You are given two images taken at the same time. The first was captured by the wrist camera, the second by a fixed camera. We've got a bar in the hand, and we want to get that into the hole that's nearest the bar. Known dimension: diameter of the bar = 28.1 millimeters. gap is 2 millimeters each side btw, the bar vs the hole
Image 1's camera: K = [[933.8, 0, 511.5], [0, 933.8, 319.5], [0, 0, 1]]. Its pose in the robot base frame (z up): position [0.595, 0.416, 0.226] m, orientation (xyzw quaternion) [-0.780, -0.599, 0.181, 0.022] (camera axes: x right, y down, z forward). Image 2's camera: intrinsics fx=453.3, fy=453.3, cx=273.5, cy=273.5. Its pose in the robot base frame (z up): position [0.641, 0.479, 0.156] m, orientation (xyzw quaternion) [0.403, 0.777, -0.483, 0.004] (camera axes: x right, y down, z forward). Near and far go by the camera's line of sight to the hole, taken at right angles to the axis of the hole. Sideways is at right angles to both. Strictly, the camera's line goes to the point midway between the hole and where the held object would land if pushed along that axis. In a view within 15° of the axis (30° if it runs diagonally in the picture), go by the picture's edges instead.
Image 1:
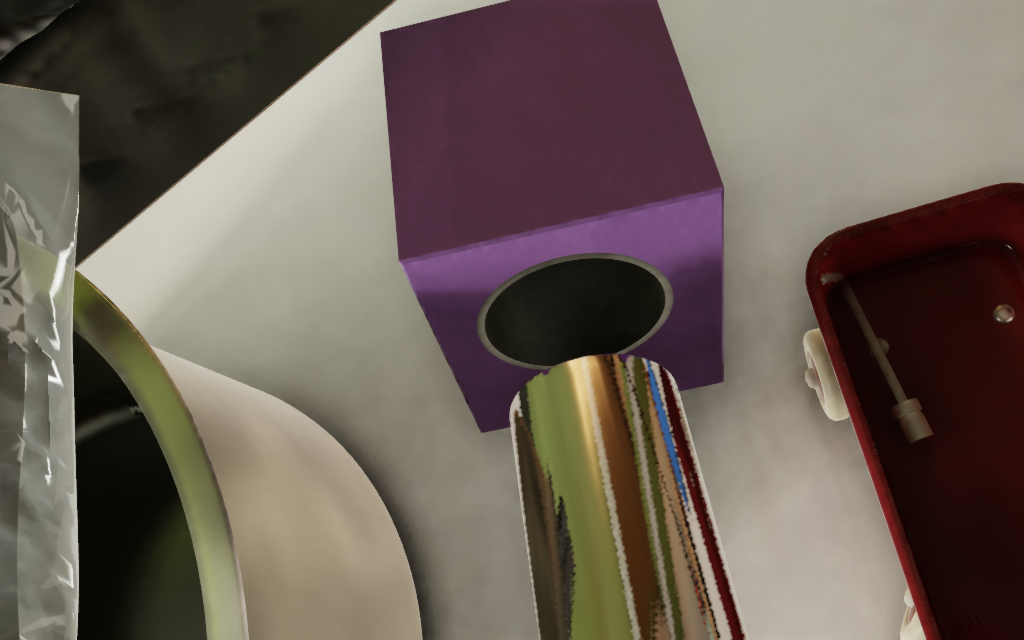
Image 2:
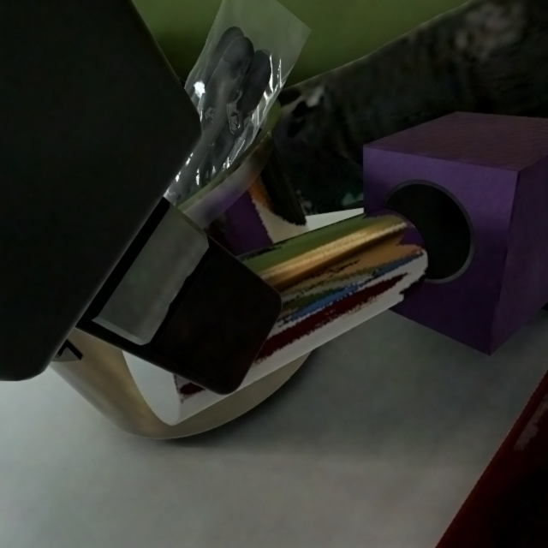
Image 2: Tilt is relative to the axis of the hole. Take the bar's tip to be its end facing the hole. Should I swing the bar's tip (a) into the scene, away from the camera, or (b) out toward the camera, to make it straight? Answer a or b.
b
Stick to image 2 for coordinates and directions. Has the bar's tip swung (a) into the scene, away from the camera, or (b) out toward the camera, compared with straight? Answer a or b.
a
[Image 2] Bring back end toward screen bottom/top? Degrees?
Toward screen bottom, 4°
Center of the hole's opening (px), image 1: (575, 316)
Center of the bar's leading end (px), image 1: (593, 405)
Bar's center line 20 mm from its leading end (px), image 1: (615, 513)
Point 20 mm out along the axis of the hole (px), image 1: (596, 415)
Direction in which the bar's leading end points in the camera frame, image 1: [-0.11, -0.76, 0.64]
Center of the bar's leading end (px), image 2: (387, 254)
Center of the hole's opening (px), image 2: (422, 233)
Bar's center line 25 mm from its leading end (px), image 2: (328, 280)
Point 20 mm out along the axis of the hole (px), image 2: (382, 256)
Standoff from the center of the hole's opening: 18 mm
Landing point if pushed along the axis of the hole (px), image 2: (422, 234)
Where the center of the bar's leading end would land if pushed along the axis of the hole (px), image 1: (575, 317)
